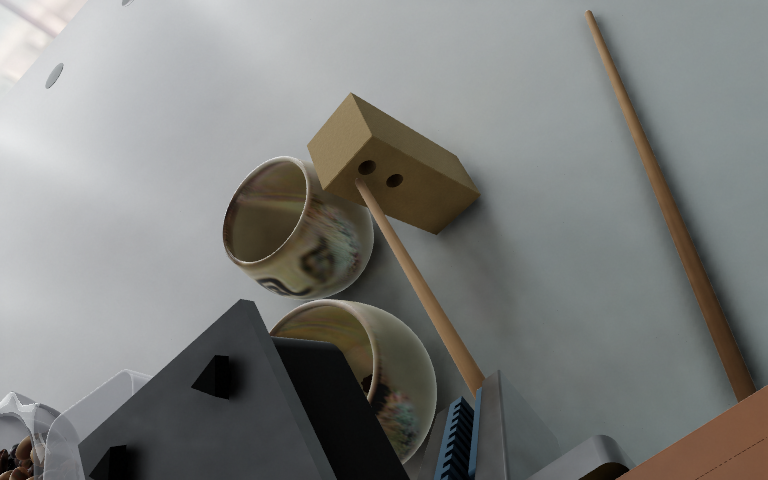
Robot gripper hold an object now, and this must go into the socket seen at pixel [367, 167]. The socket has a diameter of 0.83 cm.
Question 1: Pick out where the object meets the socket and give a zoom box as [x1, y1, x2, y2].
[300, 140, 400, 240]
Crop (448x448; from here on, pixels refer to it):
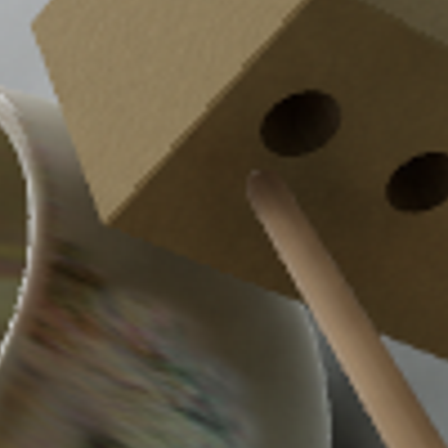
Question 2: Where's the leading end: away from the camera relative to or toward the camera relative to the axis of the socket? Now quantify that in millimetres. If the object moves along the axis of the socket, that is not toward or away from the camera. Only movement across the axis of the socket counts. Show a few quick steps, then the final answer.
Leading end at (259, 177), socket at (301, 124)
Gap along the axis ≈ 2.1 mm
Pushed straight in, it lands at (252, 163)
Its miss has a component of 15.7 px away from the camera
Scale that way ≈ 7.2 px/mm
Offset = 15.7 / 7.2 = 2.2 mm
Final answer: Away, 2.2 mm
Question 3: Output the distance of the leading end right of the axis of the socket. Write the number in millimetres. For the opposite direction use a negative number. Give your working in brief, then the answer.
Leading end at (259, 177), socket at (301, 124)
Gap along the axis ≈ 2.1 mm
Pushed straight in, it lands at (252, 163)
Its miss has a component of 60.1 px left
Scale that way ≈ 10.26 px/mm
Offset = 60.1 / 10.26 = 5.9 mm
Final answer: -5.9
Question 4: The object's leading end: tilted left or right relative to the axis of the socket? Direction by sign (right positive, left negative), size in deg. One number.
-5
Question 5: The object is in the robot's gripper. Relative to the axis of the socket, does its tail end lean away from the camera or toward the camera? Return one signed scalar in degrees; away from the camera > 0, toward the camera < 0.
-6
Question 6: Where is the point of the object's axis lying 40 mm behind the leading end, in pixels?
(415, 443)
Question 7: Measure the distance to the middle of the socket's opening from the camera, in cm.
21.8 cm
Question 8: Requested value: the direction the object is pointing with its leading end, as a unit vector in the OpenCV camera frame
[-0.37, -0.65, 0.67]
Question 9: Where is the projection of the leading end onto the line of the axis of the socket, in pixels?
(307, 138)
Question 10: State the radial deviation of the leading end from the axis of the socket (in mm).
6.2 mm
